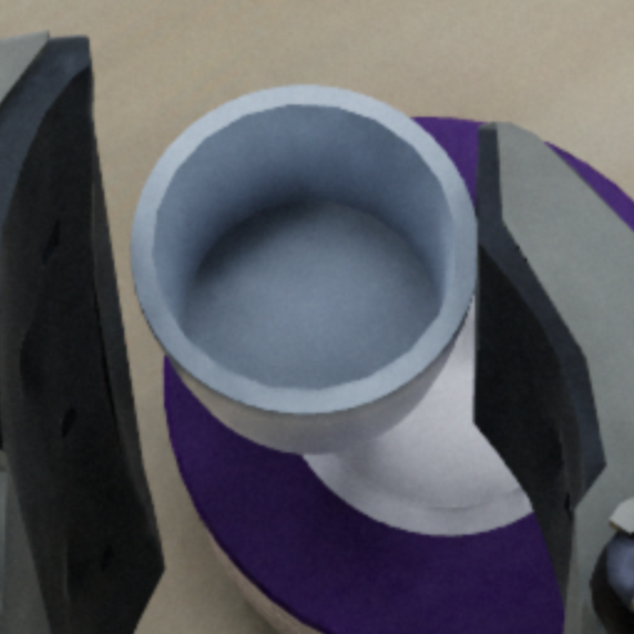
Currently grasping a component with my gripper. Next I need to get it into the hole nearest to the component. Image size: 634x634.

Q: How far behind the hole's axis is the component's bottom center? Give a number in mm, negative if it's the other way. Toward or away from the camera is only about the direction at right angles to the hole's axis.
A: -1.5
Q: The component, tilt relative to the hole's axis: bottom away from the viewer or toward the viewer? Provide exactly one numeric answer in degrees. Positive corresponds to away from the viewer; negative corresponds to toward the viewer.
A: -1
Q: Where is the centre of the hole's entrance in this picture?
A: (437, 366)
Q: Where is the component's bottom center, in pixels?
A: (310, 327)
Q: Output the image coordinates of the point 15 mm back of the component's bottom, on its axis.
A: (306, 272)
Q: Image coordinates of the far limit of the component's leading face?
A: (319, 206)
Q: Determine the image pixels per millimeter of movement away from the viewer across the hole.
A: 9.4
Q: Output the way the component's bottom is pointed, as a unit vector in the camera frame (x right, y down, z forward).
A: [0.09, 0.50, 0.86]
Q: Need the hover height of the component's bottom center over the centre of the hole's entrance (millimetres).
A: 15.5 mm
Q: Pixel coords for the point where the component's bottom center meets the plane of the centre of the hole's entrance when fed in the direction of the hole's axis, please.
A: (313, 371)
